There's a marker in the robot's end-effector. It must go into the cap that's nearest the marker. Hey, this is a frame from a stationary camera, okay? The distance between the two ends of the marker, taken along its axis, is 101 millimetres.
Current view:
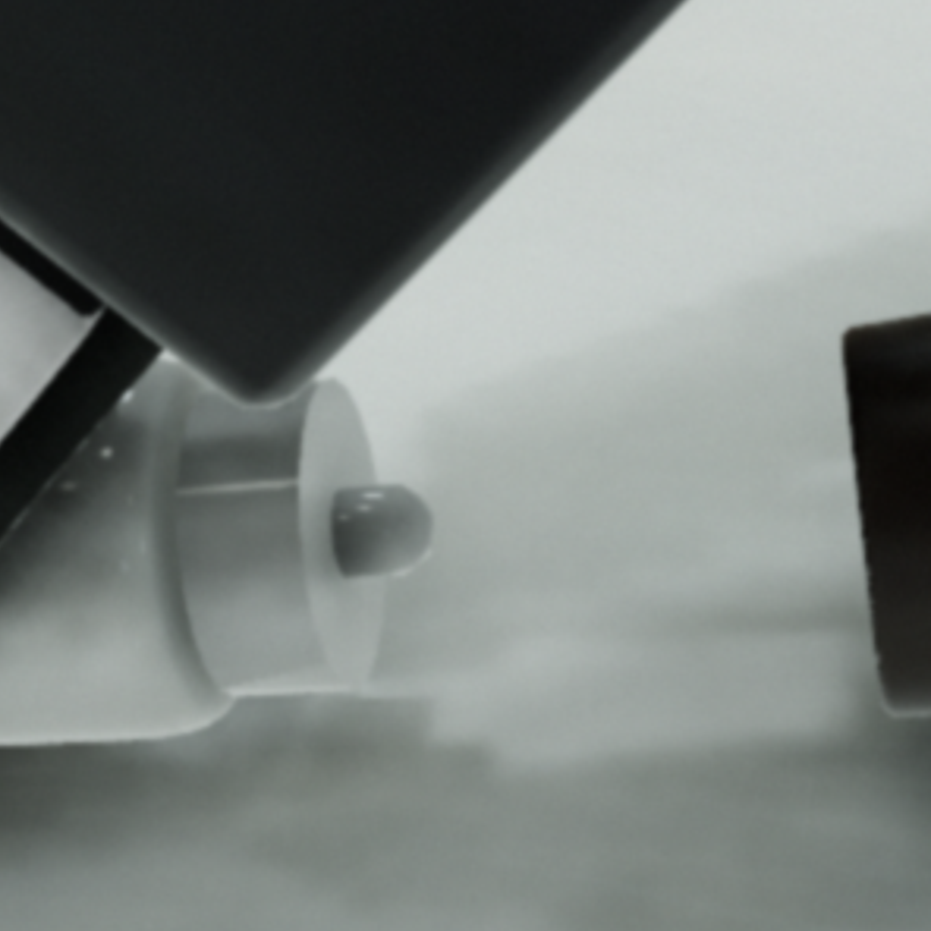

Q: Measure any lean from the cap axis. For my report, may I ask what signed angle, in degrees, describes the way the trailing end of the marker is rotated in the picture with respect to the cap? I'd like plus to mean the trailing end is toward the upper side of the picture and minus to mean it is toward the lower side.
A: +2°
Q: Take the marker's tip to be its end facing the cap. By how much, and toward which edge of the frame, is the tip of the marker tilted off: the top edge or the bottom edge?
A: 2° toward the bottom edge
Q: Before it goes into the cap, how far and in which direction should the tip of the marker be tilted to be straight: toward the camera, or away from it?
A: 6° away from the camera
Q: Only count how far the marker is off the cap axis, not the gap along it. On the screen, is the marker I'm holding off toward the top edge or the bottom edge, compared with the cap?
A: top
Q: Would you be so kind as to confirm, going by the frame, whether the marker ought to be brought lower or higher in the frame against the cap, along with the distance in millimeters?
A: Lower, 1.8 mm
